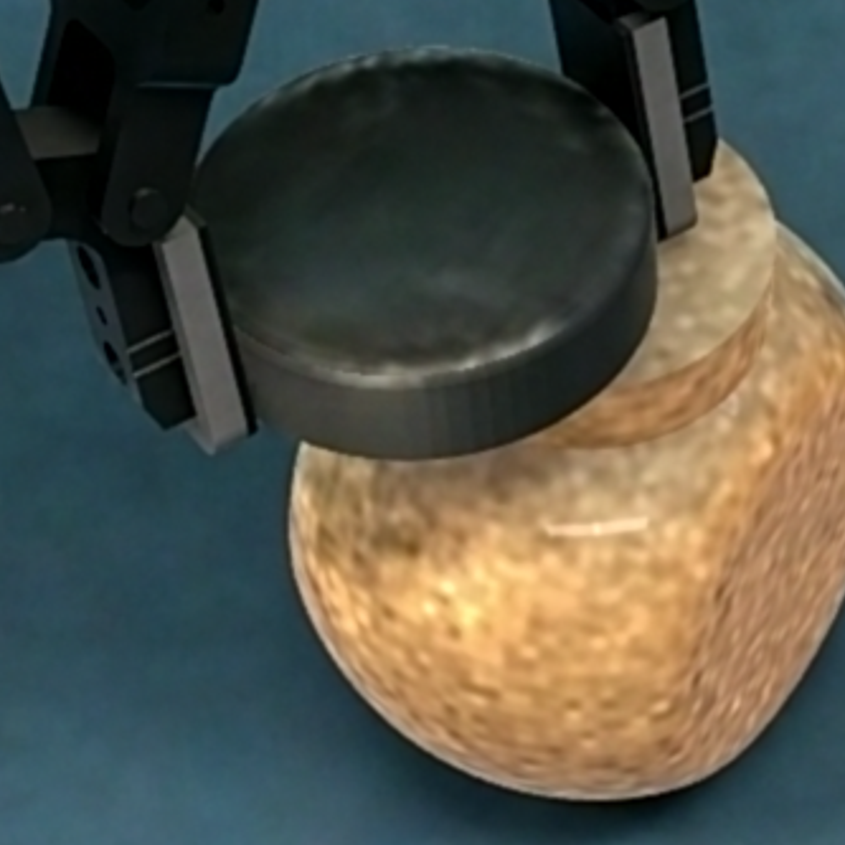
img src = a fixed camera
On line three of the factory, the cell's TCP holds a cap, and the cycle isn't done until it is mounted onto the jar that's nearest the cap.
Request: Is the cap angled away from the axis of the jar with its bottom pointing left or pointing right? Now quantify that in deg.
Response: right, 1°
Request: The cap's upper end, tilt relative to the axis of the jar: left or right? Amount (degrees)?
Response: left, 1°
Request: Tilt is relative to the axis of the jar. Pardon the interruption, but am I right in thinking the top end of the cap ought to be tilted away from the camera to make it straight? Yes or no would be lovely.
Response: No
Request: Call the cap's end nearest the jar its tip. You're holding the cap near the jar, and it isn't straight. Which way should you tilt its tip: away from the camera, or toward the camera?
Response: away
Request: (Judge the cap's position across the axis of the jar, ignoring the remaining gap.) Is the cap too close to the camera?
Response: Yes.
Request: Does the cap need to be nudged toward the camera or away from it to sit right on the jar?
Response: Away from it
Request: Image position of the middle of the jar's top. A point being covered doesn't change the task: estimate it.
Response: (584, 240)
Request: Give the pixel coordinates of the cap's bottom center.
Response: (424, 288)
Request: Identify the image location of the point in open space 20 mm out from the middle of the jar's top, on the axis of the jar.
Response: (579, 144)
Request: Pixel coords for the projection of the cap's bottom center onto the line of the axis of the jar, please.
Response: (583, 218)
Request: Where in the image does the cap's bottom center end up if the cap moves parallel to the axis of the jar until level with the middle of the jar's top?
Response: (426, 310)
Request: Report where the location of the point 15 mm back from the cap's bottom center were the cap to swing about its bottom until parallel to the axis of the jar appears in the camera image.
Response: (418, 216)
